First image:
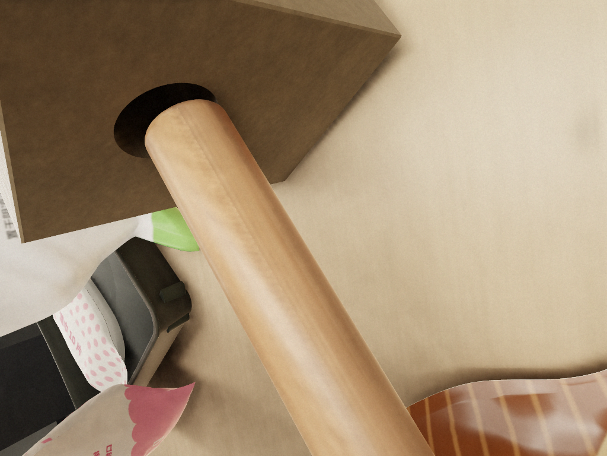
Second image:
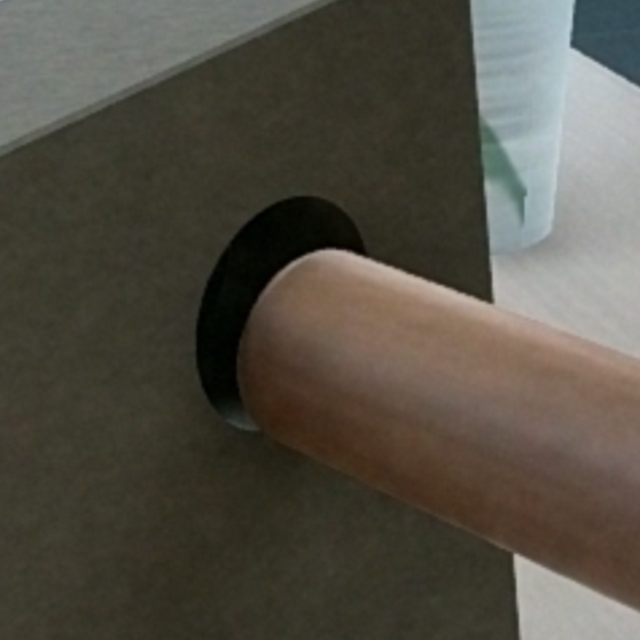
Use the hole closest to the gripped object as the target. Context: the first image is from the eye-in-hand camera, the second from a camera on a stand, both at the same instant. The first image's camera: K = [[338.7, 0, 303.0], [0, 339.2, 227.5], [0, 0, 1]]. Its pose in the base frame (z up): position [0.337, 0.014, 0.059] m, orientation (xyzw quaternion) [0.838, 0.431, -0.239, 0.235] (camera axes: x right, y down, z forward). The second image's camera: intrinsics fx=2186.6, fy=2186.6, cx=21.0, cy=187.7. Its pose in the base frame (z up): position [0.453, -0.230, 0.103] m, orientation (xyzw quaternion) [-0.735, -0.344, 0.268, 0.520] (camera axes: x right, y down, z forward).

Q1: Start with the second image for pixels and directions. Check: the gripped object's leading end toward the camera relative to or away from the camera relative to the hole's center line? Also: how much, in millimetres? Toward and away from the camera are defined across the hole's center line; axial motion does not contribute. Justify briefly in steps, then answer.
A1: The second image: leading end at (302, 341), hole at (285, 314)
The first image: leading end at (185, 127), hole at (170, 124)
Let g be the gap along the axis, d the offset away from the second image's camera, and s the offset downward in the second image
s ≈ 2.4 mm
In the second image it looks 3.2 mm out along the axis: 0.75 g + 0.66 d = 3.2
In the first image it looks 3.3 mm across the axis (right is positive): 0.95 d + 0.33 s = 3.3
Solving: g = 1.9 mm, d = 2.6 mm
Answer: away, 2.6 mm
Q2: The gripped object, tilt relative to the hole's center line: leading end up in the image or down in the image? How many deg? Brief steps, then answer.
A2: Leading end at (302, 341)
50 mm back along its center line: (634, 481)
If it were straight, that would be at (639, 472)
The difference has a component of 9.8 px down in the image
At about 9.4 px/mm, that's 9.8 / 9.4 = 1.0 mm
Its rear end leans asin(1.0 / 50) = 1° that way, so its leading end points up in the image
Answer: up, 1°
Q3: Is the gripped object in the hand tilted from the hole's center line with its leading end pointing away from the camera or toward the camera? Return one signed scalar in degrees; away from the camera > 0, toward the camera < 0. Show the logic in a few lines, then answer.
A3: If it were straight, the gripped object would be seen about 50° from end-on
It's seen about 49° from end-on
Its rear end leans 50 - 49 = 1° toward the camera, so its leading end points away from the camera
Answer: +1
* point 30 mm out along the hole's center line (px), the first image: (219, 211)
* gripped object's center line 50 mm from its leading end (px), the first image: (270, 276)
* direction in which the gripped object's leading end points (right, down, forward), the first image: [-0.51, -0.84, 0.18]
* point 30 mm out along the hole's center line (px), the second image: (473, 385)
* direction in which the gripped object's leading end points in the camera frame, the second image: [-0.61, -0.24, 0.75]
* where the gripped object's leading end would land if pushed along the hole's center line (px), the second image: (291, 337)
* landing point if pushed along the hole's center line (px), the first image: (182, 122)
